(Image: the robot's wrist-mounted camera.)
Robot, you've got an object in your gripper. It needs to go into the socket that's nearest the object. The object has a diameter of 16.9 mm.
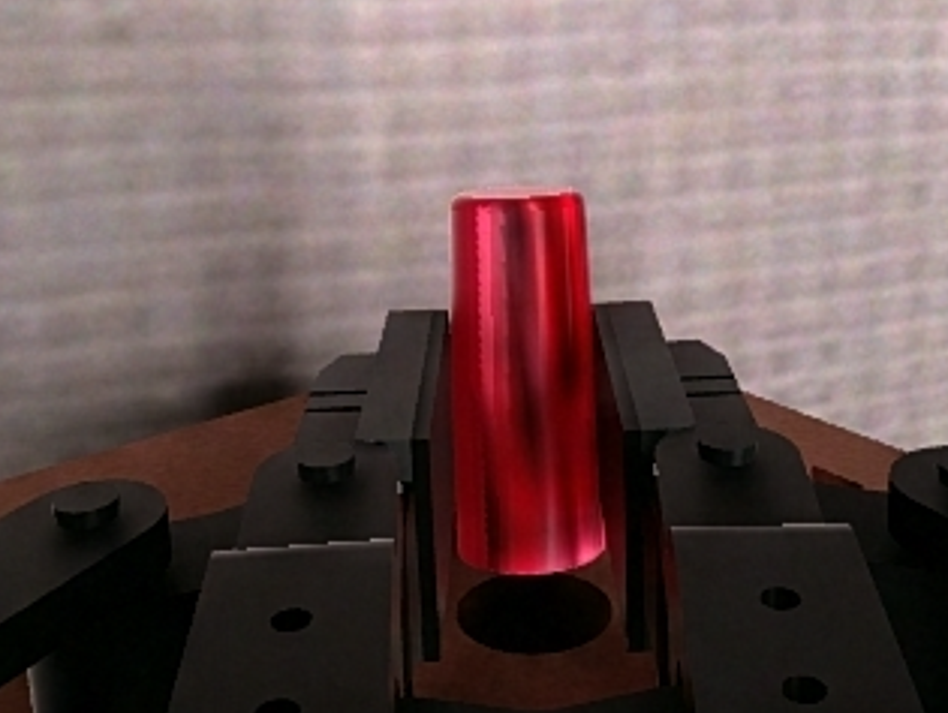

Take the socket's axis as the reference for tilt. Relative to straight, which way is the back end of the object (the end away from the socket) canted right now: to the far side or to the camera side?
Far side
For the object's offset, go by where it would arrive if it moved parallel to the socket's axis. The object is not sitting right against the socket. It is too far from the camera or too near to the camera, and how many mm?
Too far from the camera, by 2.2 mm.
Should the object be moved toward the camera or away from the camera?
toward the camera
